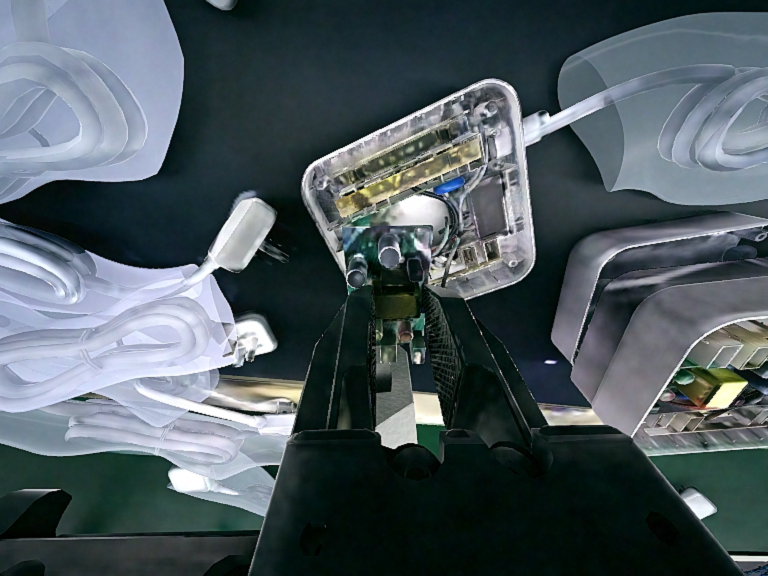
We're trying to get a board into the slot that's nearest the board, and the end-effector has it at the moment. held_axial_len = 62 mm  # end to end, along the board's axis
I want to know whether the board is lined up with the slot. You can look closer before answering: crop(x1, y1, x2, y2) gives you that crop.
crop(300, 200, 550, 450)
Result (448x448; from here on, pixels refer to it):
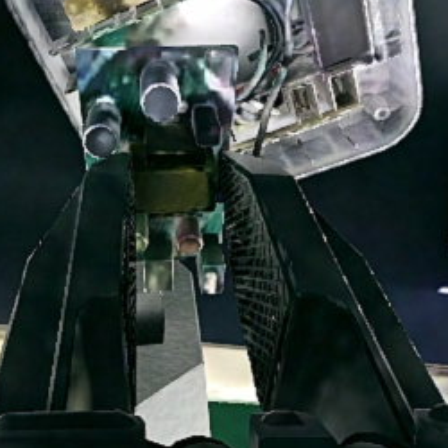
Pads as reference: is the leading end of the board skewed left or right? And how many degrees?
0°
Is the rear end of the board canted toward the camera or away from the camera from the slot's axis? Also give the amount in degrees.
toward, 2°
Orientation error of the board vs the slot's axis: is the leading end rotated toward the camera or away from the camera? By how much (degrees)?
away, 2°
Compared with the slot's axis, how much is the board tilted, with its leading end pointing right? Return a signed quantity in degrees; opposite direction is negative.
-6
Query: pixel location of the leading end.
(158, 276)
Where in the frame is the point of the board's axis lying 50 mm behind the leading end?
(158, 110)
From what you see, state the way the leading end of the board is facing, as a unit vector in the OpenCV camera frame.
[0.01, 0.85, 0.53]
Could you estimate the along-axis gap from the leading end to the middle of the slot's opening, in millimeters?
16.1 mm
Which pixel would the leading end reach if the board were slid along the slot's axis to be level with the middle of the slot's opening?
(164, 315)
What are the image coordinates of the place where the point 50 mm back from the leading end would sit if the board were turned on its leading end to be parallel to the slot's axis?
(134, 110)
